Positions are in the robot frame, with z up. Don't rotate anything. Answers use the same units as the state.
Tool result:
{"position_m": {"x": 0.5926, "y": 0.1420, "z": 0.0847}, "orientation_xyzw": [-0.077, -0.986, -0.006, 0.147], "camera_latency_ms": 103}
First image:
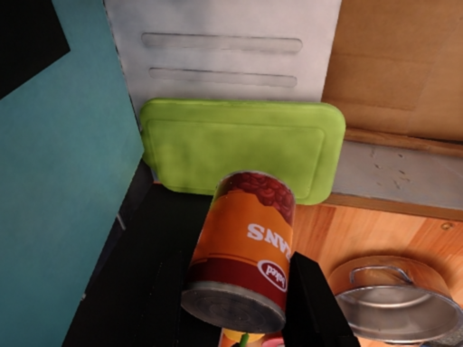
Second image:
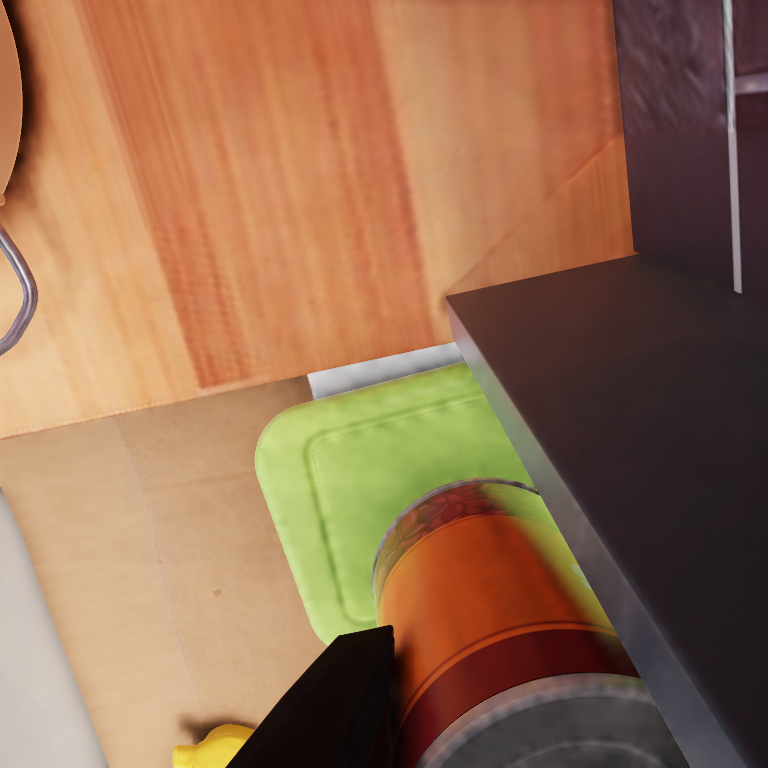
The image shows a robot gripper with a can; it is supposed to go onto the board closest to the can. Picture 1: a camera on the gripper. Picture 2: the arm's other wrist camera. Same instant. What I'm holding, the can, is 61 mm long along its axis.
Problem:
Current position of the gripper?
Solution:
{"x": 0.5926, "y": 0.1420, "z": 0.0847}
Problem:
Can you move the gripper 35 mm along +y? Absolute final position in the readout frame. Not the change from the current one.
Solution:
{"x": 0.5926, "y": 0.1770, "z": 0.0847}
